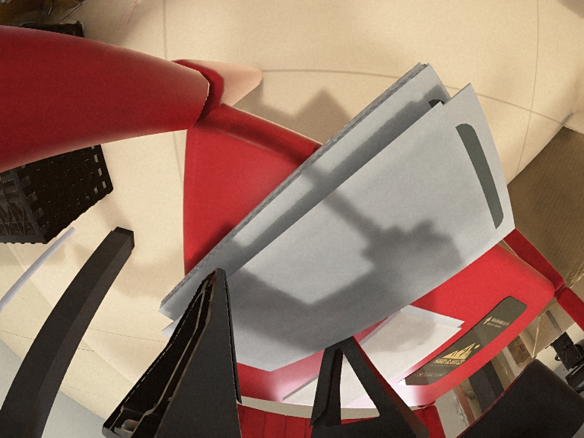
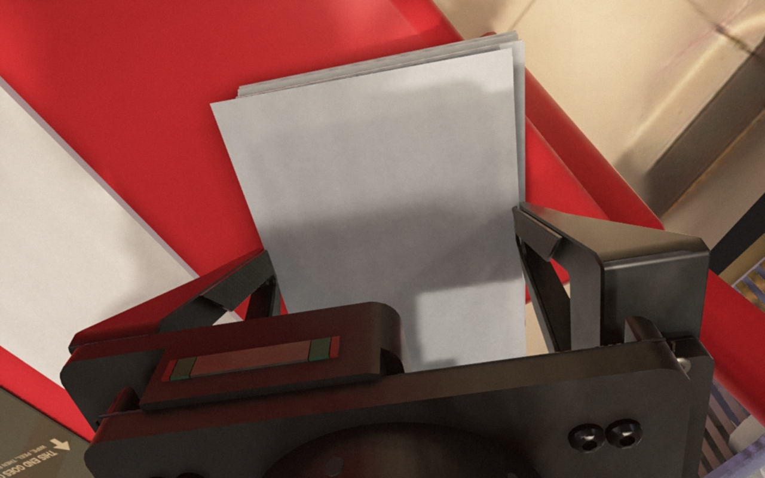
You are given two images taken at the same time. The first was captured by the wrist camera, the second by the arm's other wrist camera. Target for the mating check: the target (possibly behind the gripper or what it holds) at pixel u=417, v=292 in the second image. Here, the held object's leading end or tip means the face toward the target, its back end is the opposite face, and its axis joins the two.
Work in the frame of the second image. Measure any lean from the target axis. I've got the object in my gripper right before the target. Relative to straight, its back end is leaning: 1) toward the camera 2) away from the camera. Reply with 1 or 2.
1
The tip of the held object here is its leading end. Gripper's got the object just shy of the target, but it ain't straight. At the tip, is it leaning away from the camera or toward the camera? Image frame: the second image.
Away
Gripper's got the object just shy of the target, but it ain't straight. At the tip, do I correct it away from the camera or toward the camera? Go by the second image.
Toward
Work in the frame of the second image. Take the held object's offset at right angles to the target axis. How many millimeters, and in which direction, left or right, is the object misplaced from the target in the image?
6 mm, left
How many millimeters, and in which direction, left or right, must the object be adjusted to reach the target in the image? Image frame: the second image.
6 mm, right
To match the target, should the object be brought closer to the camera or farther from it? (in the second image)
Closer
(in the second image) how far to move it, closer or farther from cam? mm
closer, 1 mm
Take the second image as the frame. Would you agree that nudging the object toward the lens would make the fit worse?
No
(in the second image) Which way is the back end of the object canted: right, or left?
It's canted left.
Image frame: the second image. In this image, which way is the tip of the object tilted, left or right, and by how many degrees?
Right, 6 degrees
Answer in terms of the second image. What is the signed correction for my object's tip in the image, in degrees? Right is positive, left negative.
-6°
